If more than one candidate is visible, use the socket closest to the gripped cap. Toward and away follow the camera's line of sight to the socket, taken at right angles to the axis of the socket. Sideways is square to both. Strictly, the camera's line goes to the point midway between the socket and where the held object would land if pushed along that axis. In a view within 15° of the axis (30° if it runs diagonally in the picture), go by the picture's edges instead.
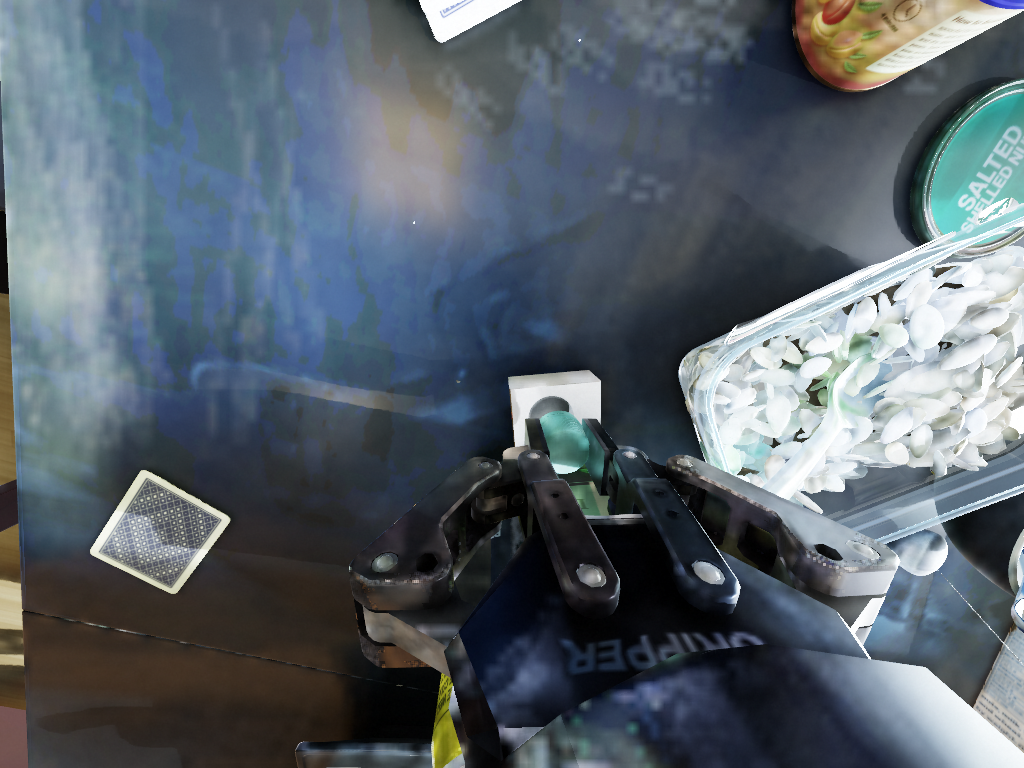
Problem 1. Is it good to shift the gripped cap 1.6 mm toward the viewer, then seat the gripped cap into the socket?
No. Tilt the gripped cap's back end 2° to the right and 5° toward the viewer, pivoting on its leading end. Then make that move, and guide it straight in.
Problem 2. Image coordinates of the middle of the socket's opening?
(551, 417)
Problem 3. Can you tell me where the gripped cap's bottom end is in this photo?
(557, 431)
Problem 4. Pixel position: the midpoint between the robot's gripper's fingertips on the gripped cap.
(558, 435)
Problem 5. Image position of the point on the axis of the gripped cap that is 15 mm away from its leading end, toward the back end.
(562, 446)
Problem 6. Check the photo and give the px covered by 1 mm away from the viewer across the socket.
1.6
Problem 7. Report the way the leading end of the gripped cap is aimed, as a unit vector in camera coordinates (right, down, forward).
[-0.04, -0.37, 0.93]
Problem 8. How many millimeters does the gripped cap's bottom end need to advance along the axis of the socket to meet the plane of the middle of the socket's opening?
16.2 mm
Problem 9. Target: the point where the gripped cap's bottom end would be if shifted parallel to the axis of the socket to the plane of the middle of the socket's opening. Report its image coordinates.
(552, 419)
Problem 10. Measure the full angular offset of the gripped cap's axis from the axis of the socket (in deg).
5°
